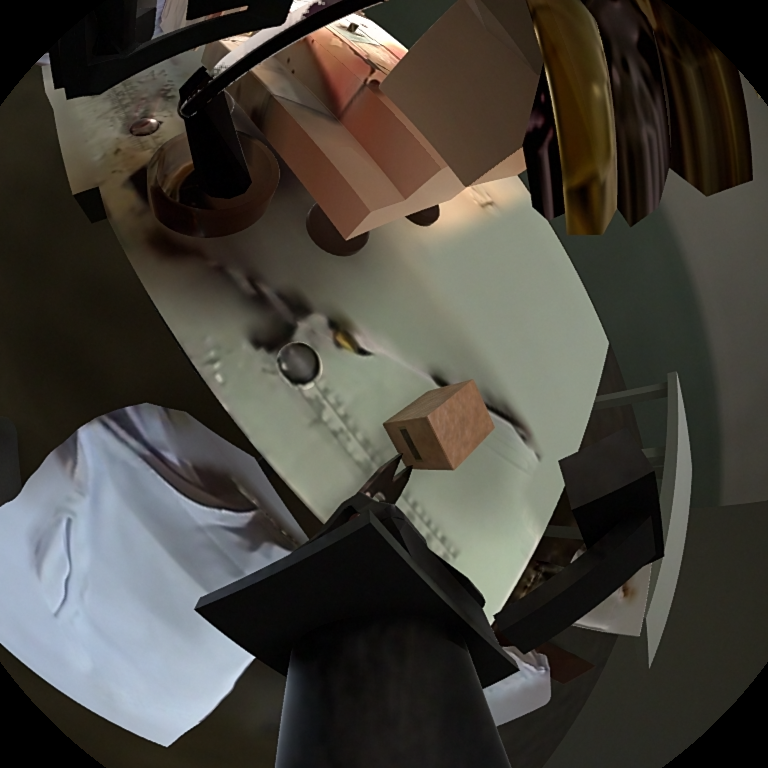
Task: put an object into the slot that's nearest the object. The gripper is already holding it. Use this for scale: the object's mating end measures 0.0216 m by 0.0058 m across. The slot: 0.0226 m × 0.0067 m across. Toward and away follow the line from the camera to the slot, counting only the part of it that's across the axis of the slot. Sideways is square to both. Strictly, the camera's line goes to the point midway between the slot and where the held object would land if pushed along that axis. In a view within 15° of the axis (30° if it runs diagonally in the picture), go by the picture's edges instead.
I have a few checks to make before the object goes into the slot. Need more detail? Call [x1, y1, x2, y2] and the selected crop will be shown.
[320, 410, 440, 530]
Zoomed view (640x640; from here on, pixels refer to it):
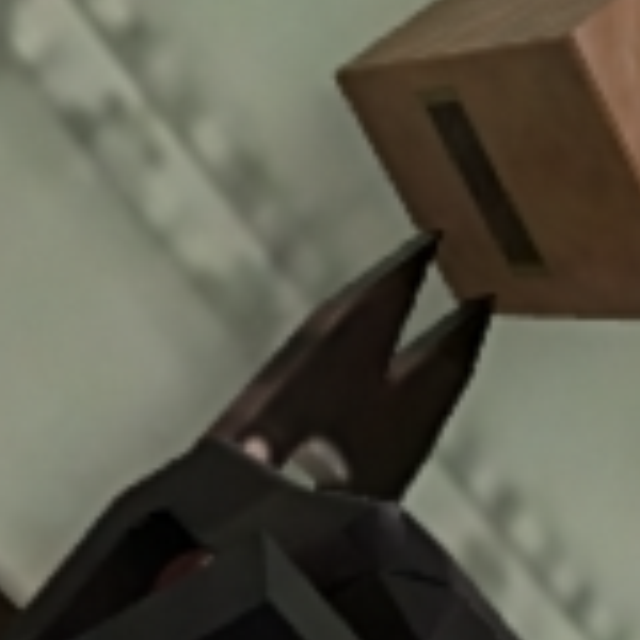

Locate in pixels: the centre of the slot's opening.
[484, 184]

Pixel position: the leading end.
[458, 263]

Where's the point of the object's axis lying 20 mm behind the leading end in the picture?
[370, 380]

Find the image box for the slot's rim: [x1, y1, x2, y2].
[424, 100, 544, 264]

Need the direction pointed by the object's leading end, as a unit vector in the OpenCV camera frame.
[0.54, -0.55, 0.64]

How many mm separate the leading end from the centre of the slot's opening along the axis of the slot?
3 mm

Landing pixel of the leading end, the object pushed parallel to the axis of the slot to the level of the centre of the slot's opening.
[473, 251]

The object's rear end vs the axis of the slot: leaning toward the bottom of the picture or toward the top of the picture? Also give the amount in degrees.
Down, 12°

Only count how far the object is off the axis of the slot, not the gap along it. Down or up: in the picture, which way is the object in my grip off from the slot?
down

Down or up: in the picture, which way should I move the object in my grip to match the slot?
up

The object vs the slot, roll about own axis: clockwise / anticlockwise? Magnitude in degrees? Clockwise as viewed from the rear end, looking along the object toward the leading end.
Anticlockwise, 3°

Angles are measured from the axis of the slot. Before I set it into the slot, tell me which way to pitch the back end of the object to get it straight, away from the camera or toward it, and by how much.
Away from the camera by 3°

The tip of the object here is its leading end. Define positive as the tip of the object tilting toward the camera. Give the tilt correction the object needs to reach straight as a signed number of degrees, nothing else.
3

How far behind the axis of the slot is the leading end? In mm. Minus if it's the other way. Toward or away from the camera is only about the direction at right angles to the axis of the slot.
12

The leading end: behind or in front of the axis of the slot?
Behind

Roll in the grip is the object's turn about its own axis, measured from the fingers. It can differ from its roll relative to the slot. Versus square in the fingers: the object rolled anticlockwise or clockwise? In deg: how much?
Anticlockwise, 2°
